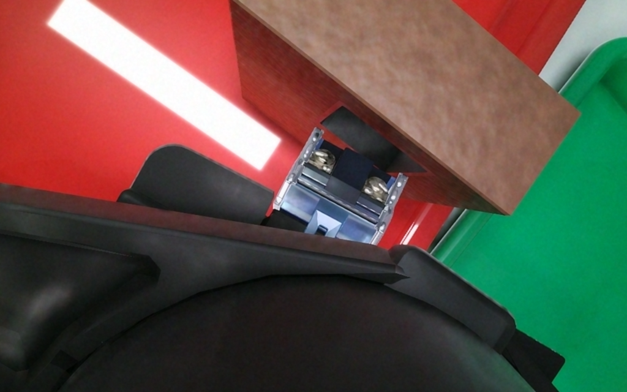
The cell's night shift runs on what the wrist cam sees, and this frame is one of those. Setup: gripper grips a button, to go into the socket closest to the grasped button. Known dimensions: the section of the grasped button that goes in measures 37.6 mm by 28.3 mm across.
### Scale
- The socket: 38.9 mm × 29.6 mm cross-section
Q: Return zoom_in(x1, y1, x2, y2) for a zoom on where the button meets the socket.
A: zoom_in(270, 0, 520, 250)
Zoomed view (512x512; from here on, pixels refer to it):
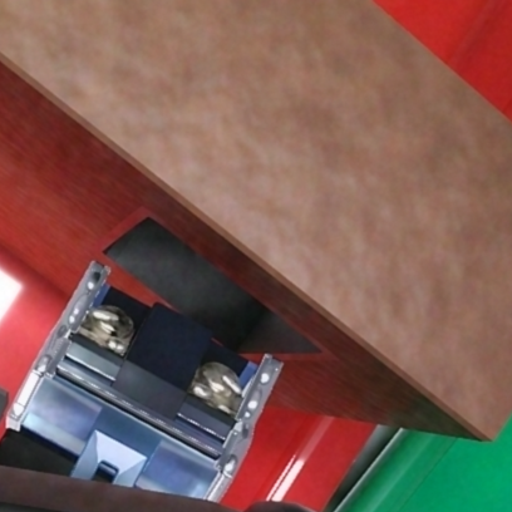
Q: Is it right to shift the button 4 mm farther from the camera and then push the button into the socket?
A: No. Tilt the button's tail end 7.7 degrees left and 8.8 degrees farther from the camera, pivoting on its leading end. Roll it 8.7 degrees clockwise, as seen from its tail end. Then make that move, and guide it straight in.
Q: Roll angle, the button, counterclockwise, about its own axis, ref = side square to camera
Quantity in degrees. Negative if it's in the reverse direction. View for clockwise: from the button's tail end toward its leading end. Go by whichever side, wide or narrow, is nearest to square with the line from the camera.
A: -3.5
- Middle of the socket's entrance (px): (198, 296)
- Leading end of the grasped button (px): (167, 338)
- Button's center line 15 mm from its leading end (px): (120, 427)
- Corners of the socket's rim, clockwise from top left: (100, 251), (148, 214), (326, 353), (234, 354)
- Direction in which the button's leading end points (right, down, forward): [0.46, -0.86, 0.20]
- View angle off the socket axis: 77.7 degrees
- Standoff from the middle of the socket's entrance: 9 mm
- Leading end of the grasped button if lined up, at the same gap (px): (165, 342)
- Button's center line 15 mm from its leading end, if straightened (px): (107, 421)
